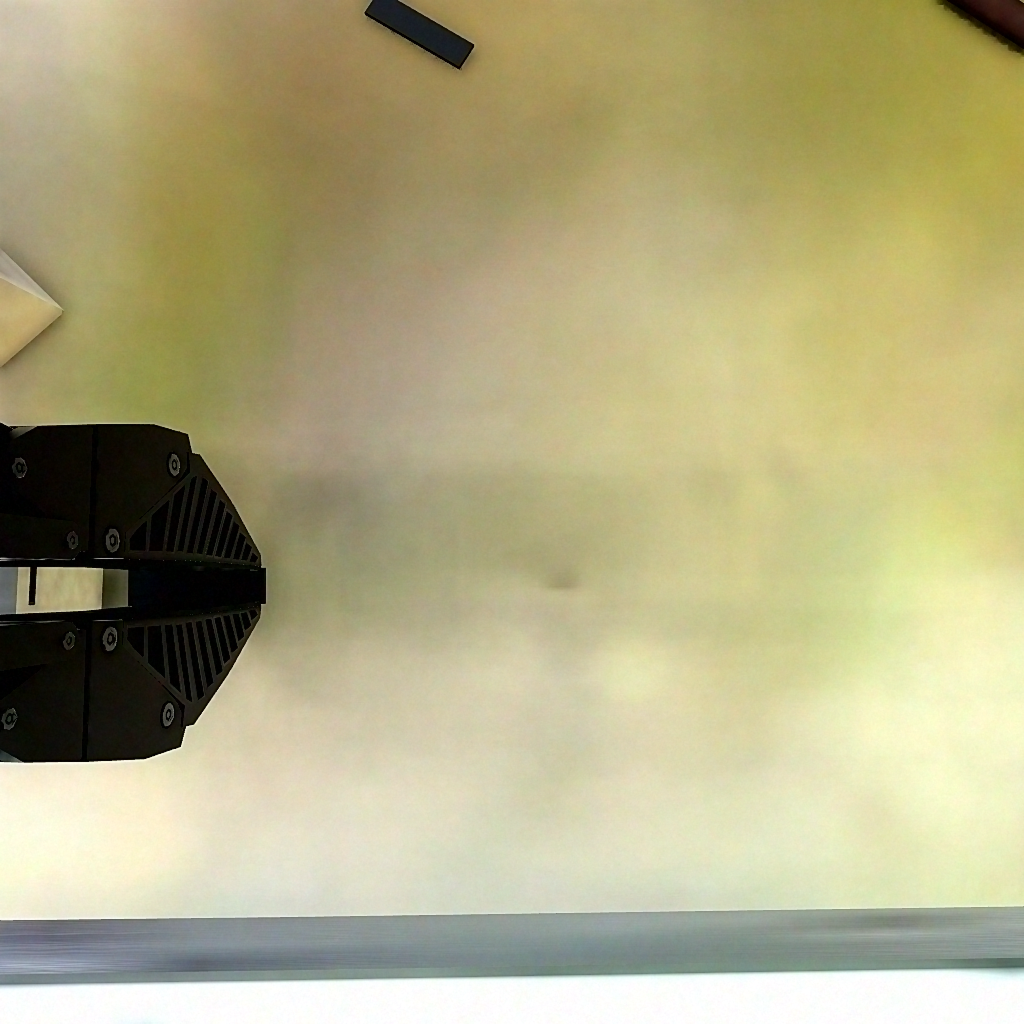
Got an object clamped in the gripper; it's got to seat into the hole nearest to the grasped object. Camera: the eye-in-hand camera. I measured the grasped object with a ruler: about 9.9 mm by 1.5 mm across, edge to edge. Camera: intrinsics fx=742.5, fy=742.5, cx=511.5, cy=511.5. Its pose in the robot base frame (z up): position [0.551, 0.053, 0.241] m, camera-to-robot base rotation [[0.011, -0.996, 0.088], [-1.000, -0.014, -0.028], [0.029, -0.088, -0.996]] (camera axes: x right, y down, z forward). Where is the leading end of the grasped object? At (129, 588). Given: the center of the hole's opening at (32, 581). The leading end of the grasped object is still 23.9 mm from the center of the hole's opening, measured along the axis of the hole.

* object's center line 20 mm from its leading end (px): (200, 586)
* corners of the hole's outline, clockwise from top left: (31, 561), (36, 561), (34, 601), (29, 602)
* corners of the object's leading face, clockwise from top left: (127, 570), (130, 570), (130, 605), (127, 606)
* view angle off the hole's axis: 59 deg
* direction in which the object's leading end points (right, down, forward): [-1.00, 0.02, 0.03]
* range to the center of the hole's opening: 23.9 cm
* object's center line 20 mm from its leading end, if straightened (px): (202, 587)
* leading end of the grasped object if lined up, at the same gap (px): (122, 581)
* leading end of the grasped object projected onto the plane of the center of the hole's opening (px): (41, 588)

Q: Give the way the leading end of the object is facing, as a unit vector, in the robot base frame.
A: [-0.03, 1.00, -0.06]

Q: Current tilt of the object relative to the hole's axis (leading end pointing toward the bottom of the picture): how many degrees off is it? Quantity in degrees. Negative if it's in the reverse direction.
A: 1

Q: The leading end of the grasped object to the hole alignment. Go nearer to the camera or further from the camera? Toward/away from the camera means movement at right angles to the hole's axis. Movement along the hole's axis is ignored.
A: nearer

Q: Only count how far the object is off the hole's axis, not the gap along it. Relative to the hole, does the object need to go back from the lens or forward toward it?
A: Forward toward the lens, 4 mm.

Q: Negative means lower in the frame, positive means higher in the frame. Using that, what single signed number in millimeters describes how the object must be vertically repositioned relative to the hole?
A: +2 mm

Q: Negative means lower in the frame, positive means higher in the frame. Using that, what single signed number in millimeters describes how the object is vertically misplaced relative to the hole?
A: -2 mm

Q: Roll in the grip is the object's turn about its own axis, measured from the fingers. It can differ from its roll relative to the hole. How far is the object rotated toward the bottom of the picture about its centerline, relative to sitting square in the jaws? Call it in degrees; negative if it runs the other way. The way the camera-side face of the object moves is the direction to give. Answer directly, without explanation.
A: 2

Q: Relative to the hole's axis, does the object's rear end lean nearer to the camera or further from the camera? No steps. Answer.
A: nearer

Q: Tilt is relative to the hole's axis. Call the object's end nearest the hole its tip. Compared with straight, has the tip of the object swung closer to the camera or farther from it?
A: farther

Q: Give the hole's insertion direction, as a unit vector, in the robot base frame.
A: [-0.01, 1.00, 0.00]
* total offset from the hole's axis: 4 mm
